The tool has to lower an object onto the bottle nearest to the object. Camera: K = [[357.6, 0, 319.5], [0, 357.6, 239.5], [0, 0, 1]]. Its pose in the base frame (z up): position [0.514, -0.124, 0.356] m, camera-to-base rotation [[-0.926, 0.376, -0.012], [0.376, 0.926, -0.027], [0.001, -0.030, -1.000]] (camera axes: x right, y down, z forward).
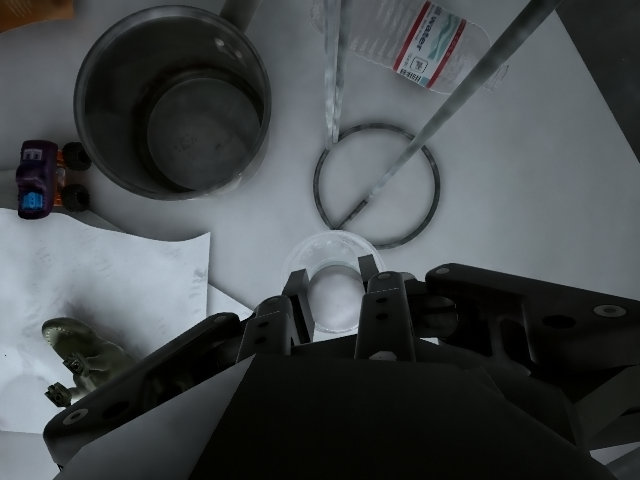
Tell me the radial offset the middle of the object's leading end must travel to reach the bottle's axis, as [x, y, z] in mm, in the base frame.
[-0.4, -0.2, 0.0]
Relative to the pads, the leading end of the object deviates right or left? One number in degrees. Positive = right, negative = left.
0
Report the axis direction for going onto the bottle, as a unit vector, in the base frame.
[0.00, 0.00, -1.00]
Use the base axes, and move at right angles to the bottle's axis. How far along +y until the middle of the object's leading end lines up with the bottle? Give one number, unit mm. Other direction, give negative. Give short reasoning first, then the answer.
Move right ≈ 0.2 mm, along [-0.93, 0.38, 0.00]
Move toward the bottom of the picture ≈ -0.4 mm, along [0.38, 0.93, 0.00]
y: 0.2 × 0.38 + -0.4 × 0.93 = -0.3 mm
Final answer: -0.3
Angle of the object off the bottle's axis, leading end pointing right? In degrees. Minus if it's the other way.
2
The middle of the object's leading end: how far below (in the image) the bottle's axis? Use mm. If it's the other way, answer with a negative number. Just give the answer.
0.4
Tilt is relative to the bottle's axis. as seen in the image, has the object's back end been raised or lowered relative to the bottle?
it's been lowered.
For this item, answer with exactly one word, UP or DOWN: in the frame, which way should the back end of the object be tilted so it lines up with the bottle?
UP
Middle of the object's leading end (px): x=337, y=293
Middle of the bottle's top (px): x=336, y=289
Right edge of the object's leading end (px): x=367, y=293
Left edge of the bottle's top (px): x=307, y=289
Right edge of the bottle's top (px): x=366, y=289
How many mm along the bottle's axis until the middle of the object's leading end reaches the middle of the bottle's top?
Unclear from nearly end-on: about 0 to 13 mm. A side view would help.
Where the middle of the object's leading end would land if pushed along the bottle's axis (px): x=336, y=290
